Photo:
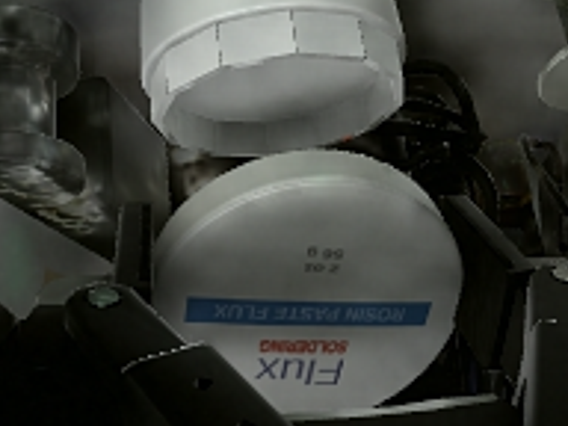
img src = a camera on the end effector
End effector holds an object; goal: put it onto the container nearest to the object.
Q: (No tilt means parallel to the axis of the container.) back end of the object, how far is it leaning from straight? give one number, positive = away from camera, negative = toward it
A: -42°

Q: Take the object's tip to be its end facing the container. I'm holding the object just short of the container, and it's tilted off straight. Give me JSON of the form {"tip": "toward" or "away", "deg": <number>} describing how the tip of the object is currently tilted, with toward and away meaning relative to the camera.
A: {"tip": "away", "deg": 42}

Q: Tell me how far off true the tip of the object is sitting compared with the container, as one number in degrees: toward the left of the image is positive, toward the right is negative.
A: 5°

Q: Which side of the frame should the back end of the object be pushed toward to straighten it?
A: Left

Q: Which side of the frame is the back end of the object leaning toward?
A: Right
